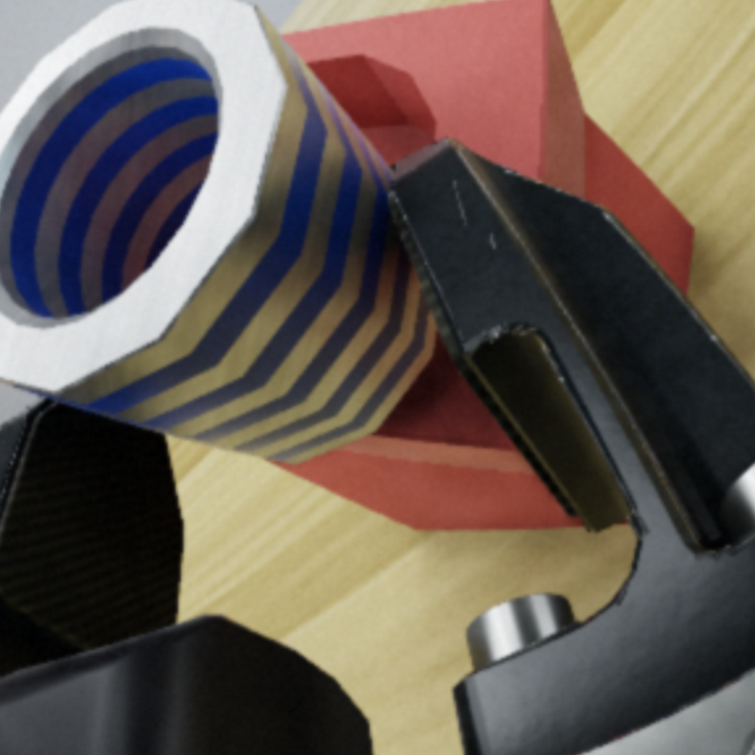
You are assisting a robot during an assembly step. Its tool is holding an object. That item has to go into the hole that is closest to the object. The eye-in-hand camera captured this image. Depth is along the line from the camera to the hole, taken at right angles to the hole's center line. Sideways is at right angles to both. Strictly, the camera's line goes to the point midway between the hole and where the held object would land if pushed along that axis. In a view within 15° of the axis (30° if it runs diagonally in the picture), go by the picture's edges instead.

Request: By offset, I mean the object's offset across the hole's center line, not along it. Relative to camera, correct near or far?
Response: Far

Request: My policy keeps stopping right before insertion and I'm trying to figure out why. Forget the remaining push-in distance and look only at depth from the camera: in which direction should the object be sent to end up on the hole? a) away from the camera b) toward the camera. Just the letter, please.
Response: a

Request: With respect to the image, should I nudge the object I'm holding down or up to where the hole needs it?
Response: up

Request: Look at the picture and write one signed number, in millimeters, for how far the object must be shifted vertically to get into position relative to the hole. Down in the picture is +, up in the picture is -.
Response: -20 mm
